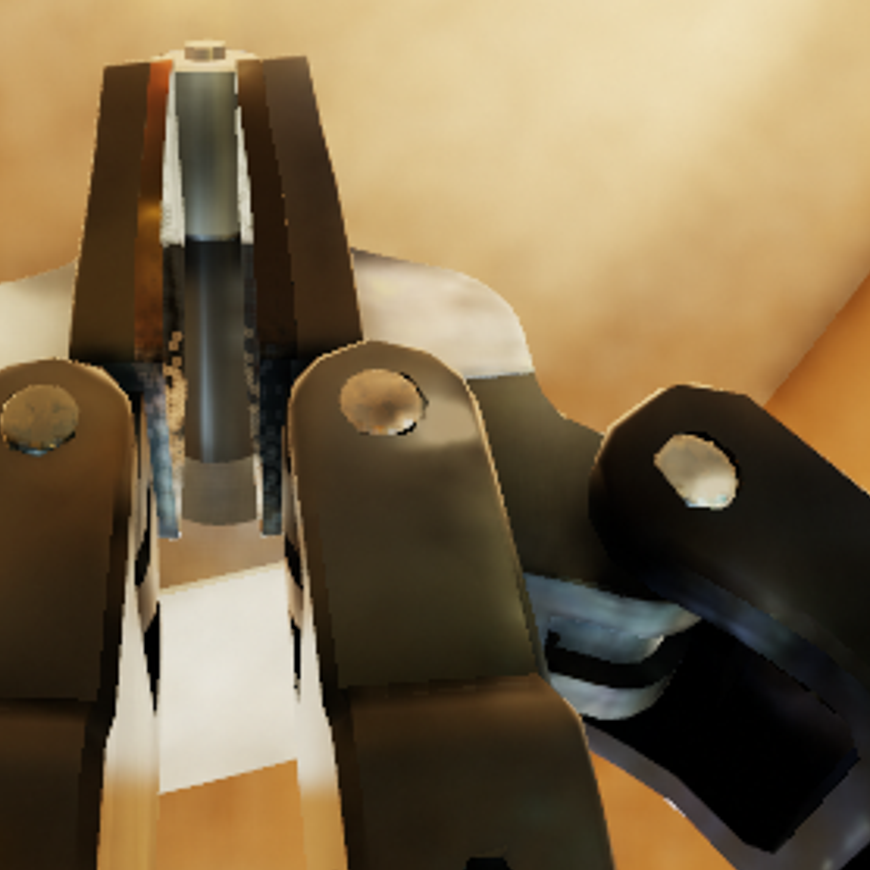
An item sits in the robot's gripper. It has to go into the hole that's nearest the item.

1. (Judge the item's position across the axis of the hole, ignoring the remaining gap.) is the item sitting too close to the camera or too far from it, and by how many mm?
too close to the camera, 2.7 mm
